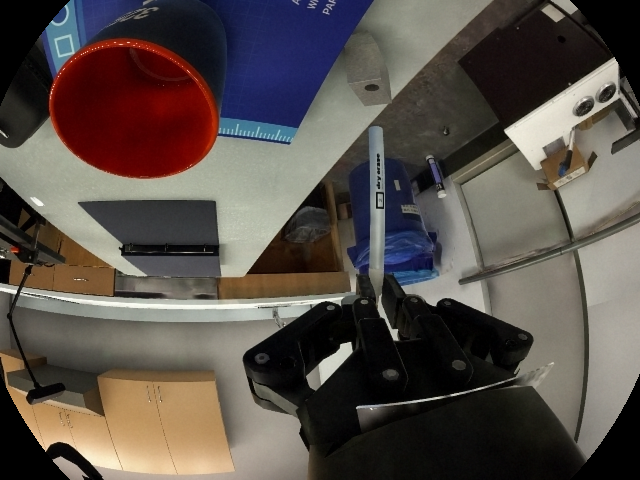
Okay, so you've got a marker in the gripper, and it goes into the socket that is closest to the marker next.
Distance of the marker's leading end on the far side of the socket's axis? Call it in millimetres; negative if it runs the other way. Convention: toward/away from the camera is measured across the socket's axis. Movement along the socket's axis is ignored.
1.6
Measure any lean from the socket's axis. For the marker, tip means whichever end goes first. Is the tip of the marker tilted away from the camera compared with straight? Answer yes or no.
yes
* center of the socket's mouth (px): [371, 87]
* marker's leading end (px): [375, 128]
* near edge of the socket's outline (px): [371, 84]
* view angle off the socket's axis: 61°
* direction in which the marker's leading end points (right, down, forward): [0.01, -1.00, -0.05]
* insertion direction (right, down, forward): [-0.02, -0.99, -0.12]
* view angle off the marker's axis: 66°
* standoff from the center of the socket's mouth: 33.7 mm
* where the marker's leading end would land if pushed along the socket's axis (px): [372, 88]
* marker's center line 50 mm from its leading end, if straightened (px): [378, 196]
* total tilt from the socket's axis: 5°
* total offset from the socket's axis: 1.7 mm
